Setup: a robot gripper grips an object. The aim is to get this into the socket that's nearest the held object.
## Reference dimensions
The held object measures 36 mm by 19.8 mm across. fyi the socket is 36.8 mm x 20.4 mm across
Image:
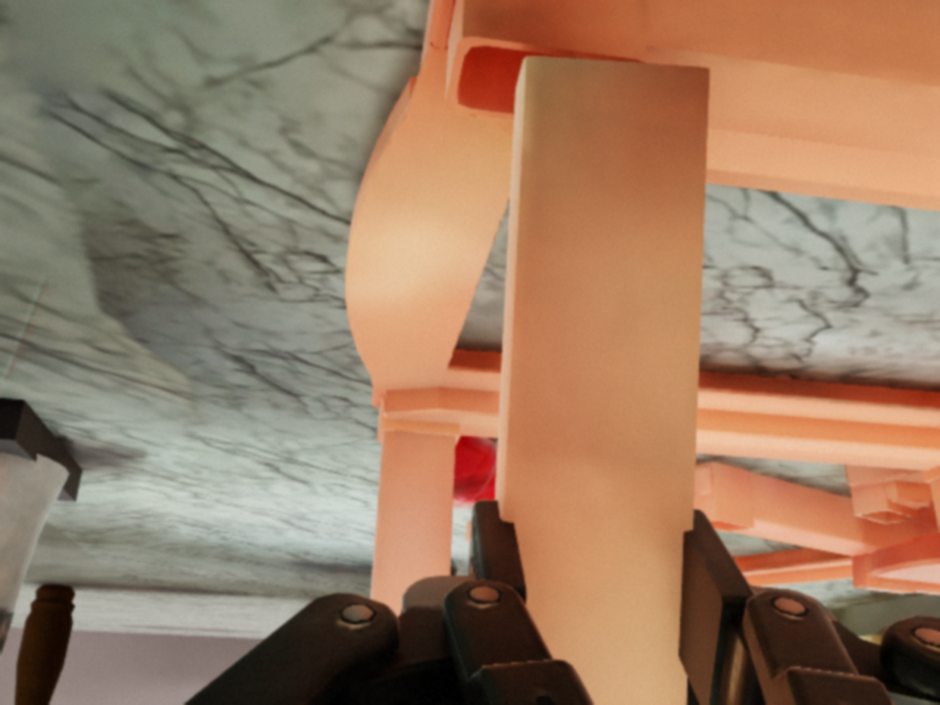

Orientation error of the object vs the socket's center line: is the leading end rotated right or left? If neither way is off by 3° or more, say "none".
Right
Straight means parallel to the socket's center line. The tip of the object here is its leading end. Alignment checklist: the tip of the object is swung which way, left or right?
right
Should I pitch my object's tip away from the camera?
Yes.
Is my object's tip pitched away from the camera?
No.
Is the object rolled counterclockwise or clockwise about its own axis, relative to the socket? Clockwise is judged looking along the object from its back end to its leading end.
Counterclockwise
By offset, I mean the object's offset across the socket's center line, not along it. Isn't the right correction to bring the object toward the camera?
No
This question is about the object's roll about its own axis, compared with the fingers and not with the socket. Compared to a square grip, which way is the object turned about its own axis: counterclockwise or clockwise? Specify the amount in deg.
0°
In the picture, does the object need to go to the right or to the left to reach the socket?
It needs to go to the left.
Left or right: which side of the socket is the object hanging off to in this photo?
right
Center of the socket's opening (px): (542, 87)
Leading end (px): (608, 81)
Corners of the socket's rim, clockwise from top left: (466, 42), (640, 66), (610, 126), (452, 106)
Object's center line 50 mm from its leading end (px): (597, 329)
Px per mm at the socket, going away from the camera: 3.1
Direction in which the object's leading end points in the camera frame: [0.05, -1.00, 0.06]
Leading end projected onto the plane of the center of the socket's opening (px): (607, 48)
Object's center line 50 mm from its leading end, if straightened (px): (618, 305)
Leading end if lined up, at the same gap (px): (543, 118)
